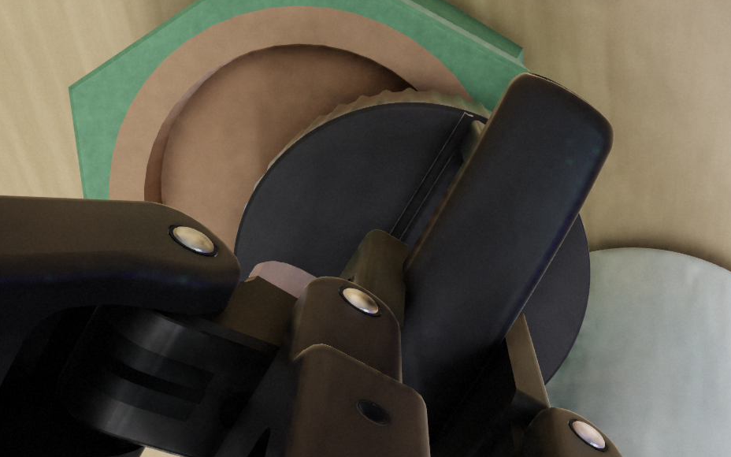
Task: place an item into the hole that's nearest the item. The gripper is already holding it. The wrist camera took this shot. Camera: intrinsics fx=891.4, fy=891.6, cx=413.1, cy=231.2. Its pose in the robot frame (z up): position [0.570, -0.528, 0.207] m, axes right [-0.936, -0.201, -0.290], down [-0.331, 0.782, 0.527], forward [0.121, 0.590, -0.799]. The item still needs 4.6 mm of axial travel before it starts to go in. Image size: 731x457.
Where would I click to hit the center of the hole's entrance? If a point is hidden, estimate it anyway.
(306, 210)

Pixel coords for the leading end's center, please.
(412, 249)

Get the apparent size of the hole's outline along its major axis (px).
328 px

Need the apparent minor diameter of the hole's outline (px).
312 px

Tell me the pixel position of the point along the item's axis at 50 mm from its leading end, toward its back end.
(408, 343)

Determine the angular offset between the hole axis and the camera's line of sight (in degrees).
17°

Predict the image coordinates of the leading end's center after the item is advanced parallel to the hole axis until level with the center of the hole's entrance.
(412, 243)

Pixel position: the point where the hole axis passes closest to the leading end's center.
(303, 215)

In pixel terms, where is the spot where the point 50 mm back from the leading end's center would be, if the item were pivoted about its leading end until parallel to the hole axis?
(405, 341)

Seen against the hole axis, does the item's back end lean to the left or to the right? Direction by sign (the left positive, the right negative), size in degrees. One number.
-1

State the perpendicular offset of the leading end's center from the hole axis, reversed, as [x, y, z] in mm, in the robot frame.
[23.7, -1.8, 4.1]

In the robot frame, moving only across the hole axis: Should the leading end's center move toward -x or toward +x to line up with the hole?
+x

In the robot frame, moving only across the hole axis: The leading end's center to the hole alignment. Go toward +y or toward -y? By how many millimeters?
-y, 1.8 mm

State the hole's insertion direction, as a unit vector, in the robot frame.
[0.19, 0.35, -0.92]

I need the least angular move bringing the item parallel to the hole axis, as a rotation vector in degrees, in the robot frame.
[0, 1, 0]
